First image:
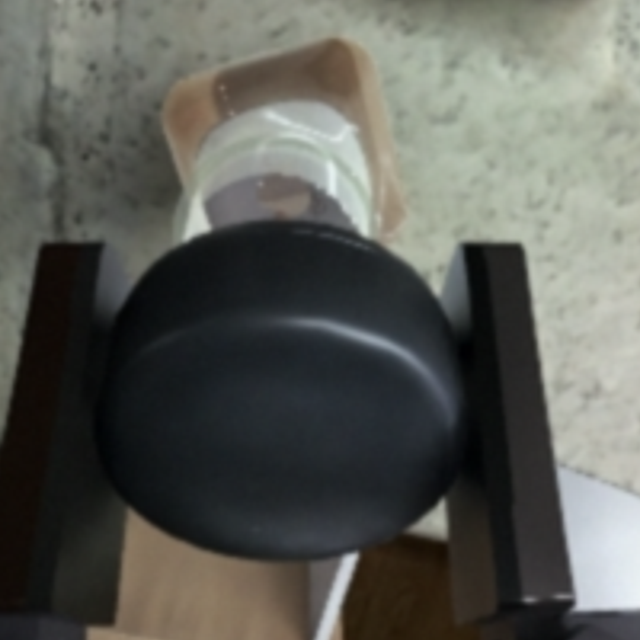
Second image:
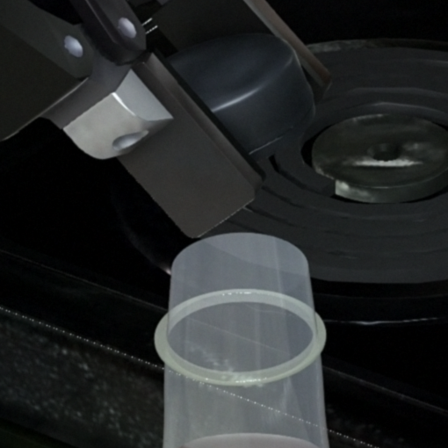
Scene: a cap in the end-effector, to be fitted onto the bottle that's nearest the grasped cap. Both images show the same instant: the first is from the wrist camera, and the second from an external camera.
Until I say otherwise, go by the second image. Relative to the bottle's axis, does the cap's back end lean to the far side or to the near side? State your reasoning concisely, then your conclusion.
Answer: Leading end at (229, 136)
10 mm back along its center line: (215, 96)
If it were straight, that would be at (228, 96)
The difference has a component of 2.5 px to the far side
At about 2.26 px/mm, that's 2.5 / 2.26 = 1.1 mm
Its back end leans asin(1.1 / 10) = 6° that way, so its leading end points to the near side
Answer: far side
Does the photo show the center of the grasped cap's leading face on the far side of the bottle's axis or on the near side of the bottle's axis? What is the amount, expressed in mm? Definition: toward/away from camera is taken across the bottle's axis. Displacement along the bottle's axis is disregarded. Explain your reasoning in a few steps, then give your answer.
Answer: The second image: leading end at (229, 136), bottle at (239, 266)
The first image: leading end at (285, 357), bottle at (273, 266)
Let g be the gap along the axis, d the offset away from the second image's camera, and s the offset to the right in the second image
s ≈ -1.3 mm
In the second image it looks 28.2 mm out along the axis: 0.85 g + 0.53 d = 28.2
In the first image it looks 2.9 mm across the axis (right is positive): -0.87 d - 0.49 s = 2.9
Solving: g = 34.8 mm, d = -2.6 mm
Answer: near side, 2.6 mm
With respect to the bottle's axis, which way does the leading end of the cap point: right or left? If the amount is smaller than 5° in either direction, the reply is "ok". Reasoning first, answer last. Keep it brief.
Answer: Leading end at (229, 136)
10 mm back along its center line: (215, 96)
If it were straight, that would be at (228, 96)
The difference has a component of 12.8 px left
At about 4.64 px/mm, that's 12.8 / 4.64 = 2.8 mm
Its back end leans asin(2.8 / 10) = 16° that way, so its leading end points right
Answer: right
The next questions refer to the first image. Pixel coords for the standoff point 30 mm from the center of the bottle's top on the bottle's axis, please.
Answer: (263, 339)
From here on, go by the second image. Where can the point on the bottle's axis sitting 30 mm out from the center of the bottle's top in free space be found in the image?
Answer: (236, 150)
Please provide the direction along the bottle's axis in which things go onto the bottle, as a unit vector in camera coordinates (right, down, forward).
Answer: [0.02, 0.84, 0.54]
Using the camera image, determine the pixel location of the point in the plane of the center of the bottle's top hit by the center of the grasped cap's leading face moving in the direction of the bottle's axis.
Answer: (234, 272)
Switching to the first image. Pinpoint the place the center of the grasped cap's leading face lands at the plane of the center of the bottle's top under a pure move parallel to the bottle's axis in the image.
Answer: (291, 268)
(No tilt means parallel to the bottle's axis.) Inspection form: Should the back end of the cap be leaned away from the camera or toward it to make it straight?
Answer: The back end should be leaned 17° toward the camera.
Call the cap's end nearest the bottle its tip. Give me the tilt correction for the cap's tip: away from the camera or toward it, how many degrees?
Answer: Away from the camera, 17°
